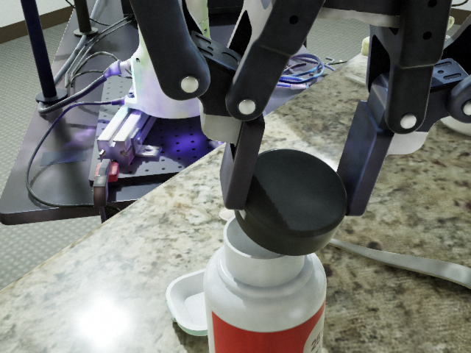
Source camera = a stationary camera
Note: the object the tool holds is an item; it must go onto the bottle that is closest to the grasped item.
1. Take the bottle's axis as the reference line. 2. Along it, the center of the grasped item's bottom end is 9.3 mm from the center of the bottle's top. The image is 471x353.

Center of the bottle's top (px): [263, 231]
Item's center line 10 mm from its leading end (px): [292, 194]
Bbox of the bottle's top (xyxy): [223, 207, 304, 259]
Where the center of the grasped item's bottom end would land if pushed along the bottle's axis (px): [285, 230]
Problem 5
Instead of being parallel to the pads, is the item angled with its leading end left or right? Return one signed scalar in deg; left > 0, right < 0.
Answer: -0.1
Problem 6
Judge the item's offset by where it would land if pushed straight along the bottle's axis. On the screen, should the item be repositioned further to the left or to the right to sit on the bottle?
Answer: It should be repositioned further to the left.
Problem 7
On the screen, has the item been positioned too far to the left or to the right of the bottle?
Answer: It has been positioned too far to the right.
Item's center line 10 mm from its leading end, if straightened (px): [285, 189]
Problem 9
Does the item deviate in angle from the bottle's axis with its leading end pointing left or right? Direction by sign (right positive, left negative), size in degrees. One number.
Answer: -12.6
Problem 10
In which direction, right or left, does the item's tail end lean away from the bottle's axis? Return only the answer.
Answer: Right
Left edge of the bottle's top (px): [222, 231]
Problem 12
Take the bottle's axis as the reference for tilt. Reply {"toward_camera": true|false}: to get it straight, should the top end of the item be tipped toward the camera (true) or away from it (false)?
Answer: {"toward_camera": false}
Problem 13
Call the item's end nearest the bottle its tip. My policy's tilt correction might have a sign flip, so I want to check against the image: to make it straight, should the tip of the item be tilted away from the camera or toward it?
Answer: The tip should be tilted toward the camera.
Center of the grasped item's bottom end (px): [285, 211]
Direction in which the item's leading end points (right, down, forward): [-0.17, 0.63, 0.75]
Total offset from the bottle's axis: 8 mm
